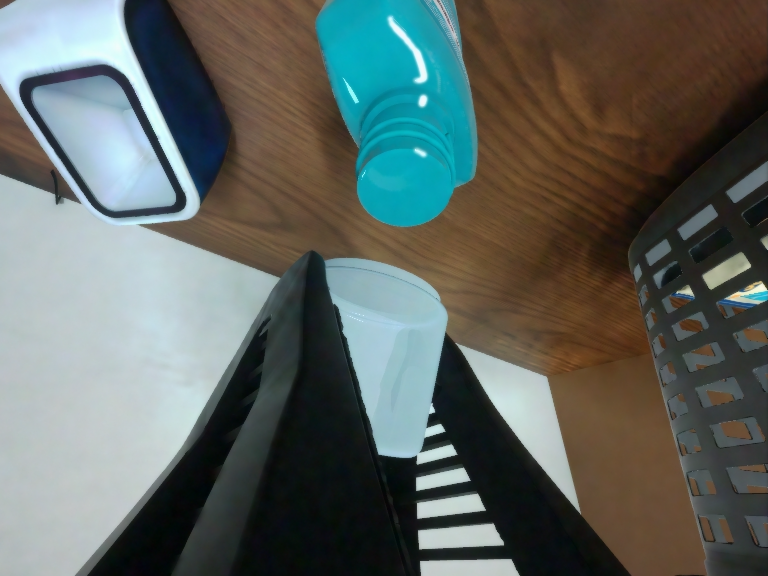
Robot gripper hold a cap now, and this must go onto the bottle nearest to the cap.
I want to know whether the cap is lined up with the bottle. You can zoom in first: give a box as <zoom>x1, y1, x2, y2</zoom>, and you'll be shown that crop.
<zoom>220, 40, 600, 420</zoom>
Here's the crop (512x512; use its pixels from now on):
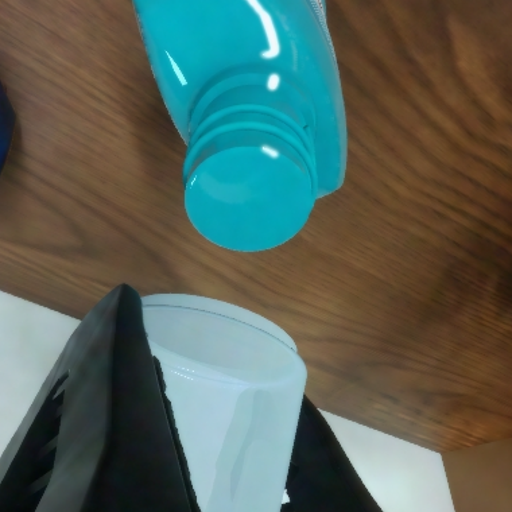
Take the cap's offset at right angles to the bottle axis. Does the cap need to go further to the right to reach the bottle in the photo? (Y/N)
Y
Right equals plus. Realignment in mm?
5 mm
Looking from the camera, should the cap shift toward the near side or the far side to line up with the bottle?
Near side
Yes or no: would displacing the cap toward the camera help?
Yes
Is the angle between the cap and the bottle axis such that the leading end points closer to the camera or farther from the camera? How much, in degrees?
12° closer
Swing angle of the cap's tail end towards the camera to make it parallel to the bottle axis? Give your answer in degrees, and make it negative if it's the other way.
12
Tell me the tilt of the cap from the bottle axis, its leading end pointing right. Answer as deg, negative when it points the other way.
9
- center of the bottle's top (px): (247, 208)
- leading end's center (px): (211, 337)
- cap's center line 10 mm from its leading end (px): (196, 391)
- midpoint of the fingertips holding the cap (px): (192, 360)
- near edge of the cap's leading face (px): (208, 297)
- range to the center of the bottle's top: 9.1 cm
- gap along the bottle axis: 30 mm
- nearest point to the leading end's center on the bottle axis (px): (240, 325)
